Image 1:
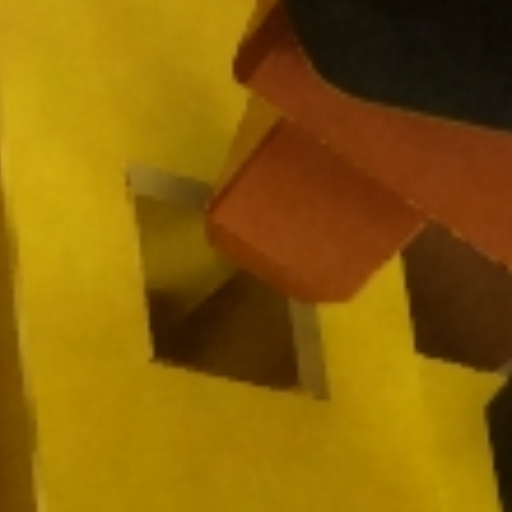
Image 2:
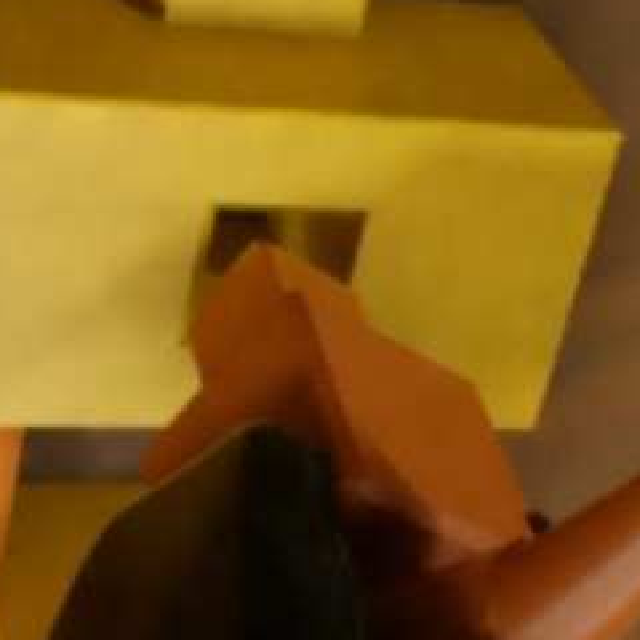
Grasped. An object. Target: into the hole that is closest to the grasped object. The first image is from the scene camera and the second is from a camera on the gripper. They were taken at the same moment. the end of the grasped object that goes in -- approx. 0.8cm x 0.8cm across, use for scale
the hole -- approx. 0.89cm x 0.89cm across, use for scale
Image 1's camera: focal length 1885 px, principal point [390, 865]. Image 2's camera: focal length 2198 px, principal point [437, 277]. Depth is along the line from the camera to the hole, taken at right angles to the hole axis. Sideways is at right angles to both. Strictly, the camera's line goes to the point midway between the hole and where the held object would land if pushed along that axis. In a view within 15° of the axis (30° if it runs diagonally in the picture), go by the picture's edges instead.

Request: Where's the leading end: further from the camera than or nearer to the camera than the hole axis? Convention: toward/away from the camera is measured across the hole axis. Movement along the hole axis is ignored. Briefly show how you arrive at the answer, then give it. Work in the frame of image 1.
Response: Image 1: leading end at [268, 236], hole at [229, 283]
Image 2: leading end at [263, 285], hole at [272, 278]
Let g be the gap along the axis, d the offset away from image 1's camera, and s the offset downward in image 1
s ≈ -0.4 mm
In image 1 it looks 2.9 mm out along the axis: 0.72 g + 0.7 d = 2.9
In image 2 it looks 0.1 mm out along the axis: 0.58 g - 0.8 d - 0.15 s = 0.1
Solving: g = 2.4 mm, d = 1.7 mm
Answer: Further

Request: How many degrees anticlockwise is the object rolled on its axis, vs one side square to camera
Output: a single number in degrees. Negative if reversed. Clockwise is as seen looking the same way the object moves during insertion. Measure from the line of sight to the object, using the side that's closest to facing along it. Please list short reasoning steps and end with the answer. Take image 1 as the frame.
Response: Across its leading end, its midline runs from [209, 197] to [325, 274]
Square to the camera, that would run from [216, 186] to [319, 285]
So it's rolled about 15° anticlockwise
Answer: 15

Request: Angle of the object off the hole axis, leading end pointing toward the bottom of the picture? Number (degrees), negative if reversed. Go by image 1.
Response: 5

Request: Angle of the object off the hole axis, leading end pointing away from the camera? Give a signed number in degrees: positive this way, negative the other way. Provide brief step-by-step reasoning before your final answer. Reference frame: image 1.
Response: If it were straight, the object would be seen about 48° from end-on
It's seen about 46° from end-on
Its rear end leans 48 - 46 = 2° nearer to the camera, so its leading end points further from the camera
Answer: 2

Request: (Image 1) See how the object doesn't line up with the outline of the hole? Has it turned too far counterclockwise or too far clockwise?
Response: clockwise

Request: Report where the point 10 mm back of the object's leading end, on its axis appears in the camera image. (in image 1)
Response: [374, 113]

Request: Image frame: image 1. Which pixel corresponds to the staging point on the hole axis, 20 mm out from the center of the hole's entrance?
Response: [490, 52]

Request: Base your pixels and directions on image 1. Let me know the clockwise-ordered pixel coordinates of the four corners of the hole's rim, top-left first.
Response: [134, 172], [295, 218], [319, 389], [156, 353]

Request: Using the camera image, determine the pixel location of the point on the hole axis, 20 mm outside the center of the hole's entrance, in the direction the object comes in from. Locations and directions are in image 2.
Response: [361, 460]

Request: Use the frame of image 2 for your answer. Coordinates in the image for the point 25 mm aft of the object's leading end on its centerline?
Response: [353, 559]

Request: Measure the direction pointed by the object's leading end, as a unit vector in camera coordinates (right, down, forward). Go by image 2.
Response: [-0.26, -0.60, 0.76]

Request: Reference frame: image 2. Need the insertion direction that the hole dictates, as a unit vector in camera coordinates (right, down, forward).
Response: [-0.31, -0.52, 0.79]

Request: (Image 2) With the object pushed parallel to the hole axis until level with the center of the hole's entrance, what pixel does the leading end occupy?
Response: [253, 265]

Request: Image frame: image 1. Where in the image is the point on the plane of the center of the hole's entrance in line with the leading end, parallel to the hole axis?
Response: [241, 260]

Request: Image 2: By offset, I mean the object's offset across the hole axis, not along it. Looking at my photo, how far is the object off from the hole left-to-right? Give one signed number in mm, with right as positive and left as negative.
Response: -0.7 mm

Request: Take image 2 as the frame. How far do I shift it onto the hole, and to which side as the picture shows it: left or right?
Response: 0.7 mm to the right

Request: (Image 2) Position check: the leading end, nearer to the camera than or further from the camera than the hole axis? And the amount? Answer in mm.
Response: Nearer, 1.6 mm

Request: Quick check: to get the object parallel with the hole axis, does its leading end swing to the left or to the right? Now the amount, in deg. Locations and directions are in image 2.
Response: Left, 5°
